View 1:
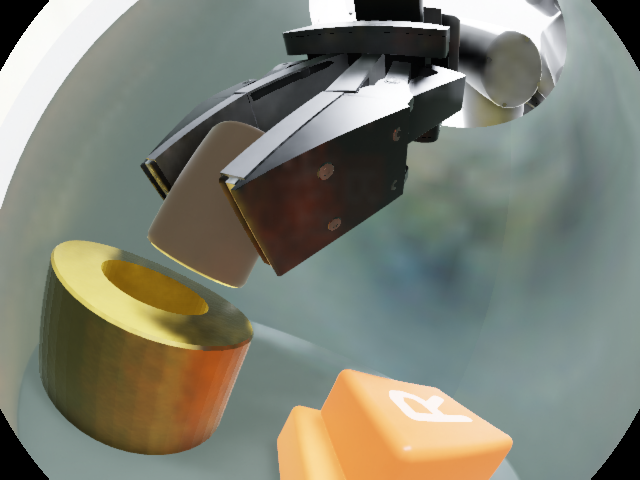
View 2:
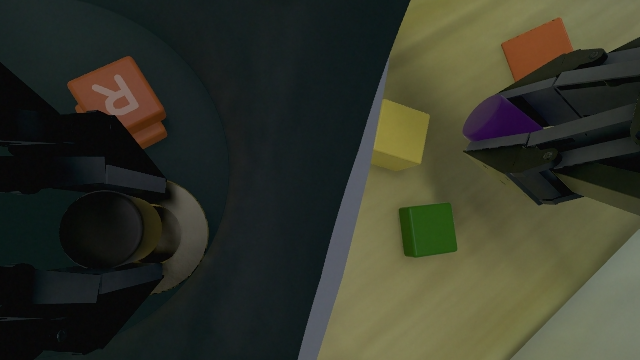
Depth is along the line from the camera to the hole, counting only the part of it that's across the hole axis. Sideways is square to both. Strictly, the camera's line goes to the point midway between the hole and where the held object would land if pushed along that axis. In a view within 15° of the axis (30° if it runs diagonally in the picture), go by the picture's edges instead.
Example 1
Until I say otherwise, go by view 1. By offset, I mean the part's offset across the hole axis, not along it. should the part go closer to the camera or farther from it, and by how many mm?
closer to the camera, 2.0 mm

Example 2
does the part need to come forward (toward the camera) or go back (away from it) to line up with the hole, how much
forward, 2.0 mm

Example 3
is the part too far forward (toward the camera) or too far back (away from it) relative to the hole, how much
too far back, 2.0 mm

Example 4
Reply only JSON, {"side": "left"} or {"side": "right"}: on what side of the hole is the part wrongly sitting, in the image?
{"side": "right"}

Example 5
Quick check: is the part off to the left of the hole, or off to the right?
It's off to the right.

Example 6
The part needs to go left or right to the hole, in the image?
Left

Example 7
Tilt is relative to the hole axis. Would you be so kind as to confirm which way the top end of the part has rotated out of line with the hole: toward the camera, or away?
Away

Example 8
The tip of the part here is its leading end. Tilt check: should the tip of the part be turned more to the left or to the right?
right

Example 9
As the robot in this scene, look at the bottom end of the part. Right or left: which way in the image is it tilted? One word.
left

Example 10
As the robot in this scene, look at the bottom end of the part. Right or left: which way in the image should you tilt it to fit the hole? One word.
right
